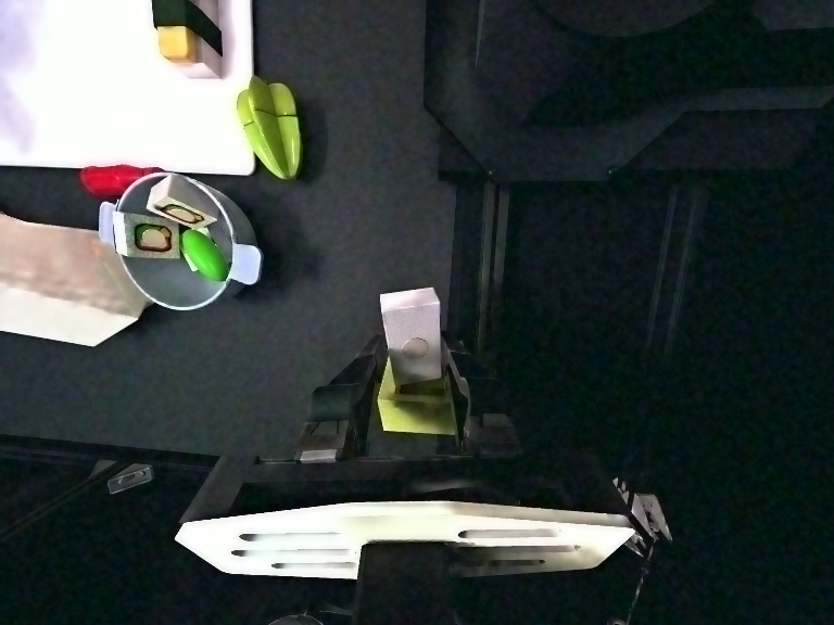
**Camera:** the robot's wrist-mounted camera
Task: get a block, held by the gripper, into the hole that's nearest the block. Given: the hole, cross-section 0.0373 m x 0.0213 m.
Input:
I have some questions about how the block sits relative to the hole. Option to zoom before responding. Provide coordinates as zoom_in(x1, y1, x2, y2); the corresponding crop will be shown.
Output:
zoom_in(330, 250, 490, 410)
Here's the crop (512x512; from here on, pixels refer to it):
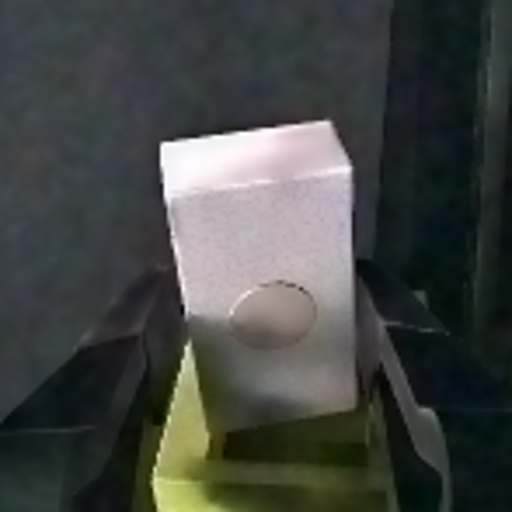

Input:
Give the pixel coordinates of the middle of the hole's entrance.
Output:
x=290, y=427

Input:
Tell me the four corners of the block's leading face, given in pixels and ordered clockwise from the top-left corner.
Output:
x=200, y=374, x=339, y=351, x=358, y=411, x=207, y=437

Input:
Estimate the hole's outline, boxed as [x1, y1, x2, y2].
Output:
[205, 390, 369, 467]

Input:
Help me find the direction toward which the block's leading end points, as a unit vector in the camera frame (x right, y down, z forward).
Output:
[0.07, 0.82, 0.57]

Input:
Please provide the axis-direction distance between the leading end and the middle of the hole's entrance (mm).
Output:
1.4 mm

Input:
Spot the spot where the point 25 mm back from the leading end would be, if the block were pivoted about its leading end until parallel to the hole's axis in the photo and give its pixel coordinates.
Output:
x=271, y=317

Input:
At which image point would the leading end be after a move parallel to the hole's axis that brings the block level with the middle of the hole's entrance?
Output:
x=276, y=396

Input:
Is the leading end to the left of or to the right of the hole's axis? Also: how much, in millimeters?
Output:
Left, 2.7 mm

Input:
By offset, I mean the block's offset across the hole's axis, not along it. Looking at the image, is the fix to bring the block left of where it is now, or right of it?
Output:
The fix is to bring it right.

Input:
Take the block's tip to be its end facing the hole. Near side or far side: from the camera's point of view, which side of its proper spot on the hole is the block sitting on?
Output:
Far side

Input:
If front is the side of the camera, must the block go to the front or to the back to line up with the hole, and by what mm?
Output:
To the front, 10.0 mm.

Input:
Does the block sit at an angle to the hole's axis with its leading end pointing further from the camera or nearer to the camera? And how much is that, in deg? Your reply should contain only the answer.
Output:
Further, 0.2°

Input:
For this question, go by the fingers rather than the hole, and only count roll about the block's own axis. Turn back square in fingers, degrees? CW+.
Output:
+8.6°

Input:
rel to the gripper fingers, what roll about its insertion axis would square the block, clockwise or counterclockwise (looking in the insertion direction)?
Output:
clockwise

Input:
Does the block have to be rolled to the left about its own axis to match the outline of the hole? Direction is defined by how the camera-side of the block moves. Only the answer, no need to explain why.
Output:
Yes

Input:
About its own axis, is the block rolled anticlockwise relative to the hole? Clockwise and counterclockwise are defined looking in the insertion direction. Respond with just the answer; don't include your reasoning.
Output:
Yes

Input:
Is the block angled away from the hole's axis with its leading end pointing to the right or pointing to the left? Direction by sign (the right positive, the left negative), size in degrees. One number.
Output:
1.1

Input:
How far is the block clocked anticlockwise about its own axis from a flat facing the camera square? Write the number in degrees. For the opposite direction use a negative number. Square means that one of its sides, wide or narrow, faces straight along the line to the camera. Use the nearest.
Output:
4.9

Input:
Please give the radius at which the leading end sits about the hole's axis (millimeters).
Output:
10.3 mm
